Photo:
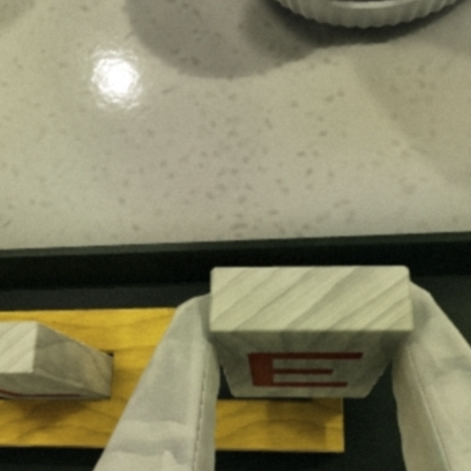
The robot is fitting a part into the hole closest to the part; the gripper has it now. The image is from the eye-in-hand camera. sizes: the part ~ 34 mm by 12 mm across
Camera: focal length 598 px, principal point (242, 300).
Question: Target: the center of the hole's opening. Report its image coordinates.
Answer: (247, 375)
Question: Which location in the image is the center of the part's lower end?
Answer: (298, 374)
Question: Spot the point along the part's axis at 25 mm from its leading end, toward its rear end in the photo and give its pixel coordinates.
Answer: (302, 347)
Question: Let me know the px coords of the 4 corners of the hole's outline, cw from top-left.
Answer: (185, 350), (312, 349), (313, 401), (183, 400)
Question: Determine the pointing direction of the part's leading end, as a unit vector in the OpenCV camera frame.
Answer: [0.05, 0.35, 0.94]
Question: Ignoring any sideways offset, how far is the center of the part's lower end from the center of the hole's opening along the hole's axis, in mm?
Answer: Hard to tell when looking along the axis: probably 3 to 21 mm. A look from the side would settle it.
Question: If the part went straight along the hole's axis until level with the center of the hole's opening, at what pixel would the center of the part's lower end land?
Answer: (301, 380)
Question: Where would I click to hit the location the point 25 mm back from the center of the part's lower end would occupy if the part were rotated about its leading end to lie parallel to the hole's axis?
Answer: (289, 357)
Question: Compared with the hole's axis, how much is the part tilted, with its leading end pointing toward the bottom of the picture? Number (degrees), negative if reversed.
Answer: 4.7
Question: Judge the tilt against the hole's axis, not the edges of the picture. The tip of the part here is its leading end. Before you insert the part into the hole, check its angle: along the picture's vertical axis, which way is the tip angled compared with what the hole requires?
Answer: Down
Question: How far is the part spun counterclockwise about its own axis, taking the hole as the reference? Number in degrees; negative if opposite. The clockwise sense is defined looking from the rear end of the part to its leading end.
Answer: 1.0
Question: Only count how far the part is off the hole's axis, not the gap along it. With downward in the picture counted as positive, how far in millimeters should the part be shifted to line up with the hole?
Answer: -1.9 mm
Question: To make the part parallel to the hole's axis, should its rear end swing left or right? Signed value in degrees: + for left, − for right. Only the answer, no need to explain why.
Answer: 6.5
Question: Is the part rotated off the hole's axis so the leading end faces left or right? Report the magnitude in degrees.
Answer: 6.5° left
